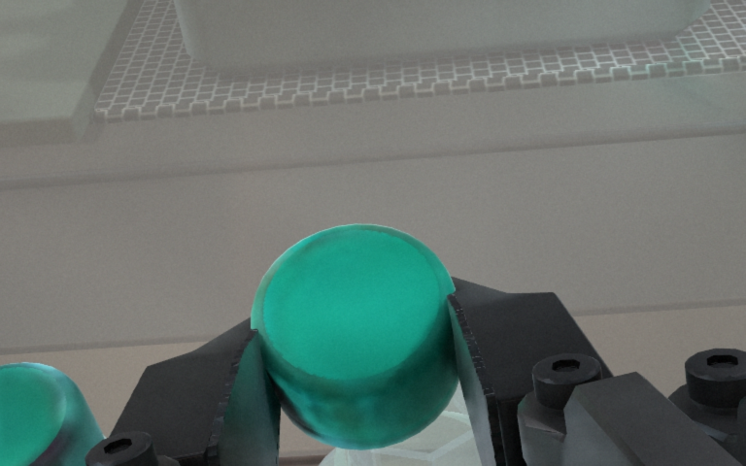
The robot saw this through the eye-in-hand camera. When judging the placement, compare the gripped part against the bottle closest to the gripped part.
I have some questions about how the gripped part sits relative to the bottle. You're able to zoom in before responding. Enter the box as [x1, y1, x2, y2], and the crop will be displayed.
[140, 76, 530, 466]
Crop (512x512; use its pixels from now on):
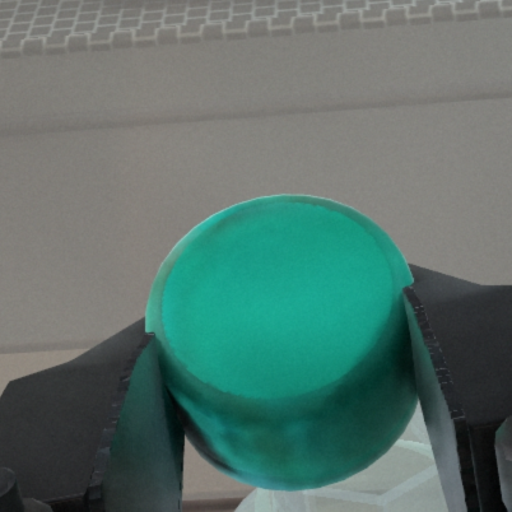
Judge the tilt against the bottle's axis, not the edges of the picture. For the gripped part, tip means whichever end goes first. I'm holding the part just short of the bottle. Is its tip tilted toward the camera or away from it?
Away from the camera.
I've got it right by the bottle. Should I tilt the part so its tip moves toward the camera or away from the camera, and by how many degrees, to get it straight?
Tip toward the camera, 12°
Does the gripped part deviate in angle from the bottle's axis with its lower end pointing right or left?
Right
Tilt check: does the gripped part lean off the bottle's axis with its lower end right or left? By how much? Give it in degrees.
Right, 3°
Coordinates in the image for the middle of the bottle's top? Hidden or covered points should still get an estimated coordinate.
(362,422)
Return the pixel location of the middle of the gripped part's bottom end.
(297,373)
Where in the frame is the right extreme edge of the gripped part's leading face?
(422,355)
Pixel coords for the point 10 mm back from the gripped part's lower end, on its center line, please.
(285,330)
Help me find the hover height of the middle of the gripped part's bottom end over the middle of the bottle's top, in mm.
10.0 mm
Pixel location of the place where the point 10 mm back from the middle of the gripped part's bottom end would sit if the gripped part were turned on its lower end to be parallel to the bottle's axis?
(288,316)
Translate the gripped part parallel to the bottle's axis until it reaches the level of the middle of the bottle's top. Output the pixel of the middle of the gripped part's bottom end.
(304,425)
